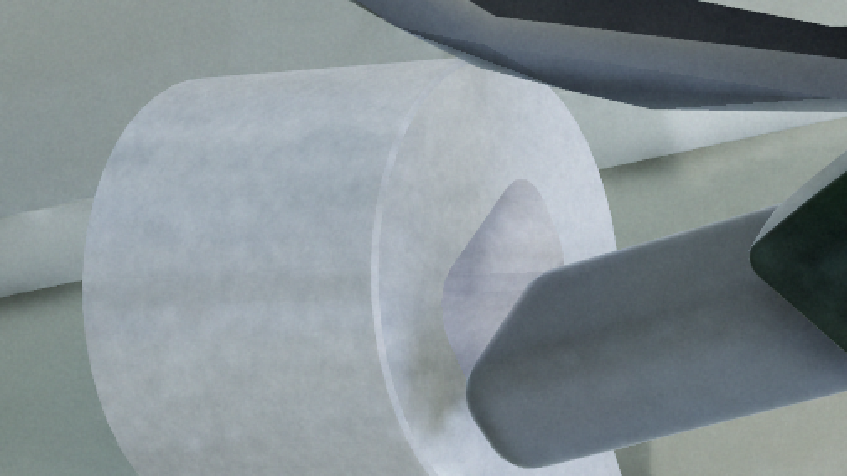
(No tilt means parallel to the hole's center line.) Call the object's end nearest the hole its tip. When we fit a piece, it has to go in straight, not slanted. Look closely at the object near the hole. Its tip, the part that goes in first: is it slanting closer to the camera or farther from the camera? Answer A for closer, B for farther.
B
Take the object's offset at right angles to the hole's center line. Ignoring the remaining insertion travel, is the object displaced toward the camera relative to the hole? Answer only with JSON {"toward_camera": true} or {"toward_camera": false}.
{"toward_camera": true}
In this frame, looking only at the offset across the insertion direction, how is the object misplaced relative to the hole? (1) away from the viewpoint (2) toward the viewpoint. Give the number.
2
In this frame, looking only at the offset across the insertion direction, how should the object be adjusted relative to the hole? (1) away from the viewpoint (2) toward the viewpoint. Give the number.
1
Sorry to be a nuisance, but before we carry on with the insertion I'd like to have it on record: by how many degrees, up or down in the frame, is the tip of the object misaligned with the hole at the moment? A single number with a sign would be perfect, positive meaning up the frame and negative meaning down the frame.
-11°
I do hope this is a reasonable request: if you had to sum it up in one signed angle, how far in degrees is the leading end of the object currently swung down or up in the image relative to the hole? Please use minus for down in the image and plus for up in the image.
-11°
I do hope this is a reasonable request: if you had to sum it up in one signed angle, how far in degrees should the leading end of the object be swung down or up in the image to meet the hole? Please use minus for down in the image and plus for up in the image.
+11°
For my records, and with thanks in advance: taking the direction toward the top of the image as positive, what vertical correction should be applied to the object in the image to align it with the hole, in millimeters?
+10.0 mm
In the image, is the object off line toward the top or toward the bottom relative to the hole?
Toward the bottom
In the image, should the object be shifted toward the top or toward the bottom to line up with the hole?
Toward the top
